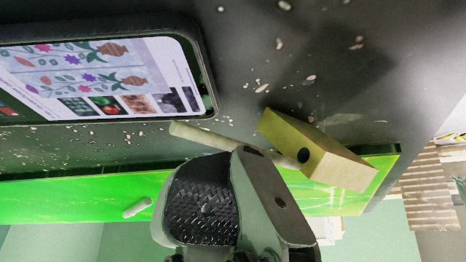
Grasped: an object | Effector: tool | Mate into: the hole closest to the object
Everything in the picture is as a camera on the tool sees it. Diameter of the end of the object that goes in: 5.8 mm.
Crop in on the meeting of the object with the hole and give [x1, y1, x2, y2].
[240, 120, 340, 220]
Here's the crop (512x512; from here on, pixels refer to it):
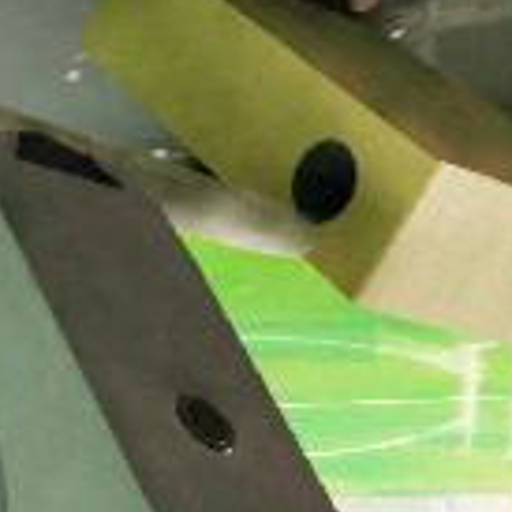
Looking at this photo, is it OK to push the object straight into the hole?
No. Shift the object 6.0 mm toward the top of the picture and 1.9 mm to the far side. Then guide it straight in.
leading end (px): [309, 239]
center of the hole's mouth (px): [323, 181]
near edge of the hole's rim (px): [353, 189]
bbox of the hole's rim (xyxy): [294, 142, 354, 219]
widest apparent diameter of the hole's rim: 80 px
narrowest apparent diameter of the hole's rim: 58 px
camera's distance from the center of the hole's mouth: 15.6 cm
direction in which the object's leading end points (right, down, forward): [0.81, 0.28, 0.52]
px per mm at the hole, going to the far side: 7.3
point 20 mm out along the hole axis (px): [179, 134]
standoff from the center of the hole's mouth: 1.6 mm
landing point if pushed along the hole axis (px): [319, 242]
